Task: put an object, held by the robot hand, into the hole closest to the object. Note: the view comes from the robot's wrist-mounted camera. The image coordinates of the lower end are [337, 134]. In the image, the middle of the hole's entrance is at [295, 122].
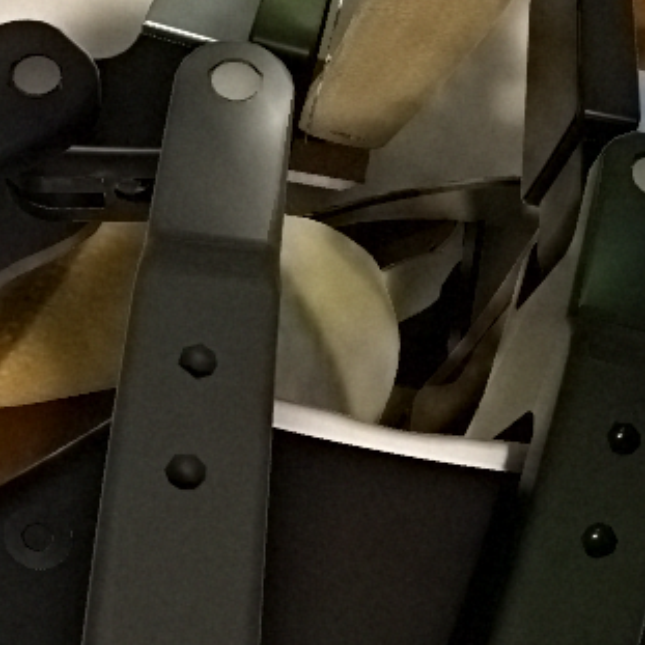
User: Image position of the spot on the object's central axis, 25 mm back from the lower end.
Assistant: [345, 120]

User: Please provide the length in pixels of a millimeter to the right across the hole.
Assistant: 2.9

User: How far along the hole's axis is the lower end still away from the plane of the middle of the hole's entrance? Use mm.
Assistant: Can't tell exactly when looking along the axis: roughly 6 to 39 mm. A side view would help.

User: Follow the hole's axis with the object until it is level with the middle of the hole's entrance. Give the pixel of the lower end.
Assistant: [325, 142]

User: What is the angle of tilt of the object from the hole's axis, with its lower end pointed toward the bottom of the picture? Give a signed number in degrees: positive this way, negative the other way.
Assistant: 3.2

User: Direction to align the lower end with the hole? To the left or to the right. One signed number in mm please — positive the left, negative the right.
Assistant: 10.6

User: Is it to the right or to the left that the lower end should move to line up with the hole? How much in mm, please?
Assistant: left, 10.6 mm

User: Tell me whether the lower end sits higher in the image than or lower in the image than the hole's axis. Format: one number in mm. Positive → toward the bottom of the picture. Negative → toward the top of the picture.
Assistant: 6.6

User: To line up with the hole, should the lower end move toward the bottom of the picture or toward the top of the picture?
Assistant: up

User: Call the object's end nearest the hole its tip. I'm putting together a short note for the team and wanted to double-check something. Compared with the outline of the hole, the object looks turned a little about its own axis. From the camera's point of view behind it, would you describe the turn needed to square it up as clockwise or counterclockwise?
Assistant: Counterclockwise

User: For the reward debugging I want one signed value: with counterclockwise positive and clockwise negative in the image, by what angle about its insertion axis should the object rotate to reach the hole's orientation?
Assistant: 4.8°

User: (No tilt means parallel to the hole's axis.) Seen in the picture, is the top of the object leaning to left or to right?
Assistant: left

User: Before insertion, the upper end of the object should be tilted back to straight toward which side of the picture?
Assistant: Right
